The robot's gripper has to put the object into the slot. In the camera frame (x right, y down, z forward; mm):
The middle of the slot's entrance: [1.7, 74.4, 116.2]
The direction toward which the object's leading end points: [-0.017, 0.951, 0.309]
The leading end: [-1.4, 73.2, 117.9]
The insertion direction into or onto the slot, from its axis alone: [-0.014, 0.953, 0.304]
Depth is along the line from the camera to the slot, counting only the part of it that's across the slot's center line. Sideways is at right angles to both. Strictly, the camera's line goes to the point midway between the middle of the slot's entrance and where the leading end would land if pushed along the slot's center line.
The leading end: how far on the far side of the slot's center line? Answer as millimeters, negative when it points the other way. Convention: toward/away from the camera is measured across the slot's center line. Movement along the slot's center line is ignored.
2.0

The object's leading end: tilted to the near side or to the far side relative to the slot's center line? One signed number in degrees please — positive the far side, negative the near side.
0

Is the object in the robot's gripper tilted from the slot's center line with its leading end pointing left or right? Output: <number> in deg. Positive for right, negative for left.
0

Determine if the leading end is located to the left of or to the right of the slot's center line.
left
